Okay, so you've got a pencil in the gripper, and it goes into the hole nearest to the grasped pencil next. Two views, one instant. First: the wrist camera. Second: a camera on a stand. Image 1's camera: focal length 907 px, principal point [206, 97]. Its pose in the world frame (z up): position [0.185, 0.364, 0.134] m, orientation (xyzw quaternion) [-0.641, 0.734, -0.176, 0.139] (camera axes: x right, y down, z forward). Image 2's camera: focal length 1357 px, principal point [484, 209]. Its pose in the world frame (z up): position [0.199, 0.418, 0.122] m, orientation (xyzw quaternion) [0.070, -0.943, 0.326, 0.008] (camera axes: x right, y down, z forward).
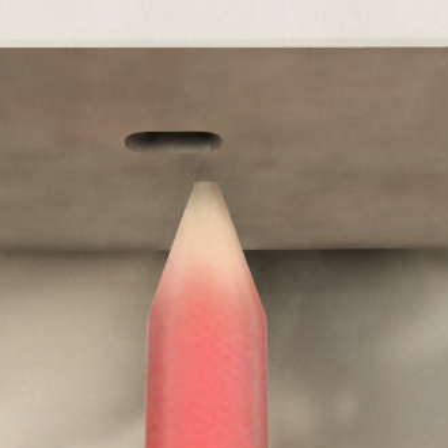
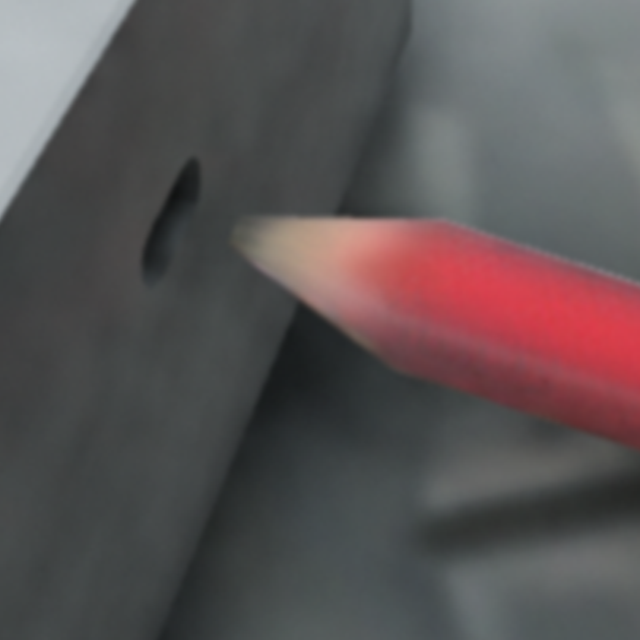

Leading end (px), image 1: [206, 183]
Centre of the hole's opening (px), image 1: [173, 142]
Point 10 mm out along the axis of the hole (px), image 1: [173, 230]
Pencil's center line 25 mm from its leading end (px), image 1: [207, 417]
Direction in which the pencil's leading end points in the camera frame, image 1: [0.00, -0.94, 0.33]
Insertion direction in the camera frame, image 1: [-0.02, -0.90, 0.44]
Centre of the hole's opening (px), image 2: [172, 222]
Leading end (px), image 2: [235, 231]
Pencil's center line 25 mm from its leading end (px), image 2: [543, 333]
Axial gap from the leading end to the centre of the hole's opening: 3.0 mm
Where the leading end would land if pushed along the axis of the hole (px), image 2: [197, 222]
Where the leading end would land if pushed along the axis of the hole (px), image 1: [206, 158]
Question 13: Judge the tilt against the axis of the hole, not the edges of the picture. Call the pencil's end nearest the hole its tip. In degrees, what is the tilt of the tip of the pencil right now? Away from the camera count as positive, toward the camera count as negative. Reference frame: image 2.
-5.2°
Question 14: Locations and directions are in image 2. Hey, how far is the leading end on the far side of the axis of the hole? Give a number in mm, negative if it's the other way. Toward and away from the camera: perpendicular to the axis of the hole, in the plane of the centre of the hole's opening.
+5.9
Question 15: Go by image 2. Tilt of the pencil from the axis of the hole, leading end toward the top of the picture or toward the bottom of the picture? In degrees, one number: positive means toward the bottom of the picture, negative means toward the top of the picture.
-4.3
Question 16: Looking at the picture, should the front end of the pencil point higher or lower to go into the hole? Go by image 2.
lower
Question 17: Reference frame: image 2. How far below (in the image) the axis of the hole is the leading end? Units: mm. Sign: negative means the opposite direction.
-0.5
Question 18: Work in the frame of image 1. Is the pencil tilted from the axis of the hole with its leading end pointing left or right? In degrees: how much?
Right, 0.7°
